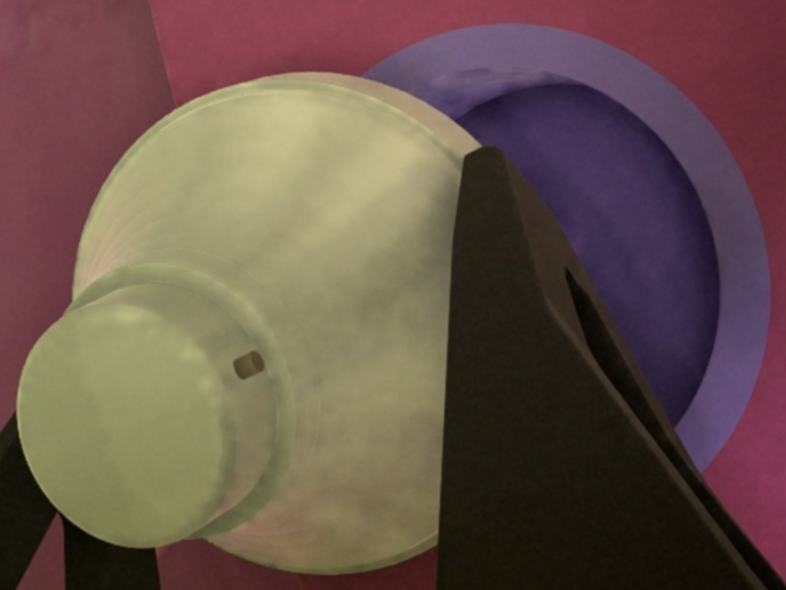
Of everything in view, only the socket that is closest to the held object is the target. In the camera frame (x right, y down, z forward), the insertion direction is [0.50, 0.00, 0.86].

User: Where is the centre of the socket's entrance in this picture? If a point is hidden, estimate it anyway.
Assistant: [491, 285]

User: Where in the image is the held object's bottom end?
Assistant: [313, 317]

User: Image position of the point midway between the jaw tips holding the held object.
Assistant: [277, 294]

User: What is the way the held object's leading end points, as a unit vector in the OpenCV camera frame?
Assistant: [0.40, -0.13, 0.91]

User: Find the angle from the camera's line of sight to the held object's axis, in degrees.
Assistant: 25

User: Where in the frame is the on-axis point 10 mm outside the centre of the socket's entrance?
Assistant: [465, 290]

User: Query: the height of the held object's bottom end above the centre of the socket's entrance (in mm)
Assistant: 31.0

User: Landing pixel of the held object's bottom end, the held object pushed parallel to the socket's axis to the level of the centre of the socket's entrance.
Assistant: [416, 300]

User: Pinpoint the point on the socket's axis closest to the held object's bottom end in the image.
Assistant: [399, 300]

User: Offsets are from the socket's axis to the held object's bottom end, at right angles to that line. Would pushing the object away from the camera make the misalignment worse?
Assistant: Yes

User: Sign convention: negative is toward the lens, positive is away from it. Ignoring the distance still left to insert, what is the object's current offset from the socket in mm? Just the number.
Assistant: 11.5

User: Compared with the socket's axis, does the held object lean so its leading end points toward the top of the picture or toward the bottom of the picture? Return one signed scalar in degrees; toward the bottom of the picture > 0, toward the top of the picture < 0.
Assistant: -8

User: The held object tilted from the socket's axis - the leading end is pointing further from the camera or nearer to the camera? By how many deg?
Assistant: 5 deg further

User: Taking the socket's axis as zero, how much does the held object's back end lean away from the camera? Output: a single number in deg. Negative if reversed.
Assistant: -5

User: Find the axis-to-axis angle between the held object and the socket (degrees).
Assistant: 10
